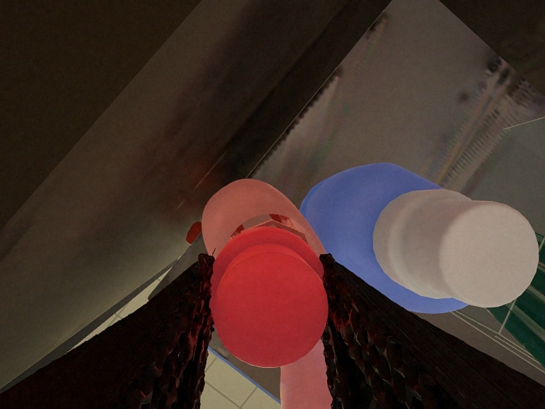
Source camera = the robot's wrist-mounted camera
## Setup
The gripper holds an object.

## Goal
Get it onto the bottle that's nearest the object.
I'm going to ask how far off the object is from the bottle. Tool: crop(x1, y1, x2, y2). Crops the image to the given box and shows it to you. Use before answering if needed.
crop(170, 180, 370, 380)
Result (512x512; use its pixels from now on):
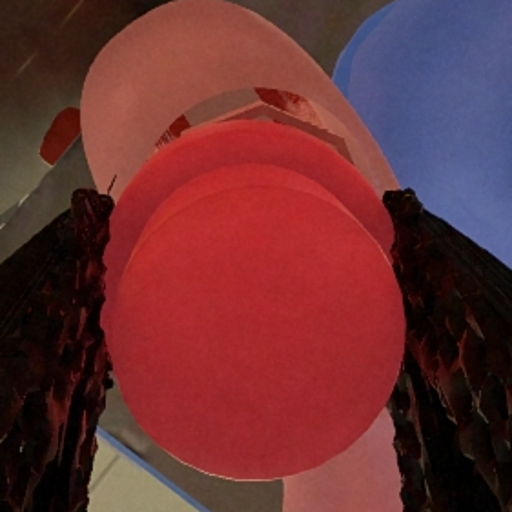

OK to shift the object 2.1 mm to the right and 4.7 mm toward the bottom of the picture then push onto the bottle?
No. That move goes the wrong way. Shift the object 2.1 mm to the right and 4.7 mm toward the top of the picture. Then guide it straight on.

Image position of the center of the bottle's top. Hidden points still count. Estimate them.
(261, 218)

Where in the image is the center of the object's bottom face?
(246, 259)

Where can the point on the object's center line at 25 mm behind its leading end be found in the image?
(258, 328)

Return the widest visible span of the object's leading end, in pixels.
284 px

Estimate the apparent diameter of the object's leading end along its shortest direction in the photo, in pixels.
276 px

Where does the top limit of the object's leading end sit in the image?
(246, 119)

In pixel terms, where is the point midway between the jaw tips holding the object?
(248, 236)

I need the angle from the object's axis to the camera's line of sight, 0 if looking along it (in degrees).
14.9 degrees

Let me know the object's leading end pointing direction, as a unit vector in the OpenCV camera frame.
[-0.07, 0.01, 1.00]

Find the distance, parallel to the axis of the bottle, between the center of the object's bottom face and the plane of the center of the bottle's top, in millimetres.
Unclear when looking along the axis: about 0 to 8 mm. A side view would settle it.

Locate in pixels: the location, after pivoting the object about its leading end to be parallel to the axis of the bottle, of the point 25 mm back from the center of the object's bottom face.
(260, 332)

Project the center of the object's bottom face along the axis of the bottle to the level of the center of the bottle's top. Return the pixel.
(245, 253)

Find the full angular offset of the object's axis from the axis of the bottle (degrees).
0.9 degrees
